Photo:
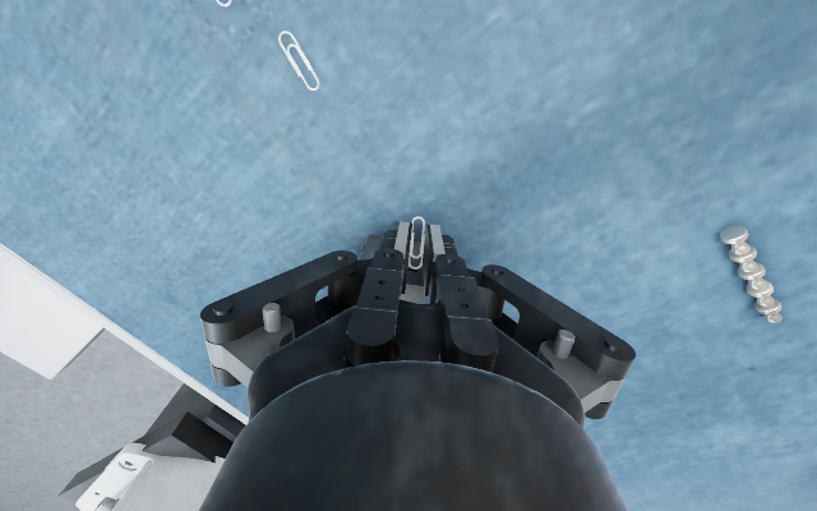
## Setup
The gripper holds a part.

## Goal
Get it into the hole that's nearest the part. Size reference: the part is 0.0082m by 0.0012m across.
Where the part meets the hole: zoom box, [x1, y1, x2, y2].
[370, 180, 500, 310]
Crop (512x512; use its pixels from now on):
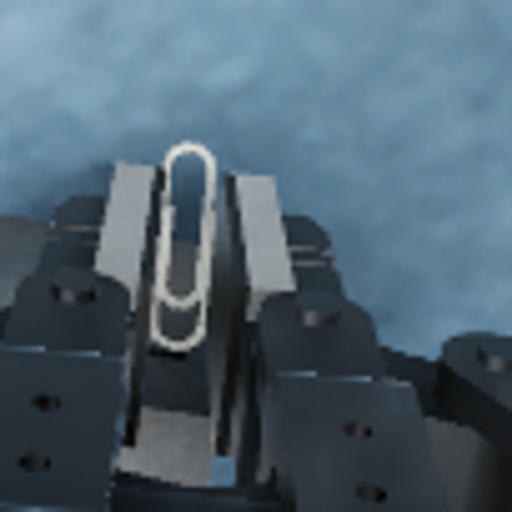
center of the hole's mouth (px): (154, 352)
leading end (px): (174, 349)
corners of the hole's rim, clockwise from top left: (122, 343), (186, 353), (186, 361), (120, 351)
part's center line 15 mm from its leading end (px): (185, 242)
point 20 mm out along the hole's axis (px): (175, 224)
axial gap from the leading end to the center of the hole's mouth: 1 mm
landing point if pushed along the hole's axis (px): (174, 354)
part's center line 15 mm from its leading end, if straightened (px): (191, 255)

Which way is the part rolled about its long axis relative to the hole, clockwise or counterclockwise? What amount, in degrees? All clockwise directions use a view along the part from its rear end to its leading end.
Can't tell exactly from this view: probably between 21° clockwise and 16° counterclockwise. I'd look again from closer, or from another side.

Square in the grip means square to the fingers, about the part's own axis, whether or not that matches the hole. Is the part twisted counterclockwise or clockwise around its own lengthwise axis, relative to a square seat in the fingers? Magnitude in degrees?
Unclear from this view: somewhere between 16° clockwise and 21° counterclockwise. A closer look or another angle would help.

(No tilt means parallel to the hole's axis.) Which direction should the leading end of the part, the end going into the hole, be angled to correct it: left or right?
left

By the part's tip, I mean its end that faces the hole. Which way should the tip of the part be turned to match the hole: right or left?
Left

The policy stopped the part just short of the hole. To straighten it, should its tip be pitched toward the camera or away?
Its tip should be pitched away from the camera.

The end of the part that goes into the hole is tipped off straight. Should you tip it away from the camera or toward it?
away
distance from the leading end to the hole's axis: 3 mm
